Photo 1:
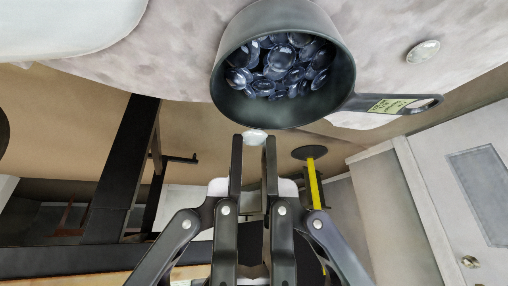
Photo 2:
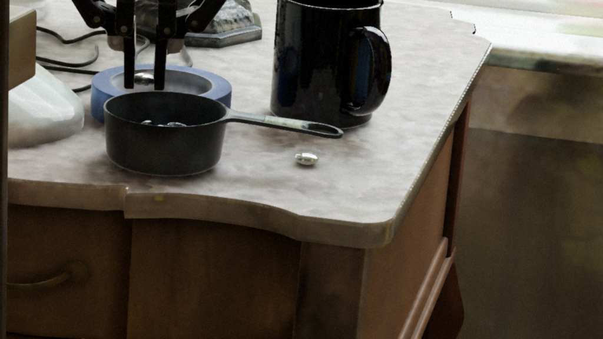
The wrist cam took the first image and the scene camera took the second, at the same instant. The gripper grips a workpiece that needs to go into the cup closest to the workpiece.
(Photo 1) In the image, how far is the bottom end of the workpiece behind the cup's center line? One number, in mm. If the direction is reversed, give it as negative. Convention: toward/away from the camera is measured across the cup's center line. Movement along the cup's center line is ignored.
+8.9
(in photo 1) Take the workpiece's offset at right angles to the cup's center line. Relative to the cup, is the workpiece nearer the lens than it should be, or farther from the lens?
Farther
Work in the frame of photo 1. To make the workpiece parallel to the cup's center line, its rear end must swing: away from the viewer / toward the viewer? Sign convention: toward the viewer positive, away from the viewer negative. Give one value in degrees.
0
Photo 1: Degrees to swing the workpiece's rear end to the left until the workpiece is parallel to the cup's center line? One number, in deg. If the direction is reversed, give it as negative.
-1
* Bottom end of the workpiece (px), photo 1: [254, 132]
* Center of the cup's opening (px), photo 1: [279, 96]
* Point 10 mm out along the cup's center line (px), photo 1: [280, 109]
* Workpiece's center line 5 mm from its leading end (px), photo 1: [254, 139]
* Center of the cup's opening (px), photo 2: [166, 108]
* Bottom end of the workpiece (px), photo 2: [144, 84]
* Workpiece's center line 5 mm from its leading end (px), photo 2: [145, 77]
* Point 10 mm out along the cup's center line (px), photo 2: [167, 94]
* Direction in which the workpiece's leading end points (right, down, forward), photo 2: [-0.07, 0.95, 0.32]
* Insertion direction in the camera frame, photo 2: [-0.08, 0.95, 0.32]
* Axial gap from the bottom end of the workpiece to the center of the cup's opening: 19.8 mm
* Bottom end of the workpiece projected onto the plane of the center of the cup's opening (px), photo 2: [143, 112]
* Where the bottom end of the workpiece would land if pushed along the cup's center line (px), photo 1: [253, 107]
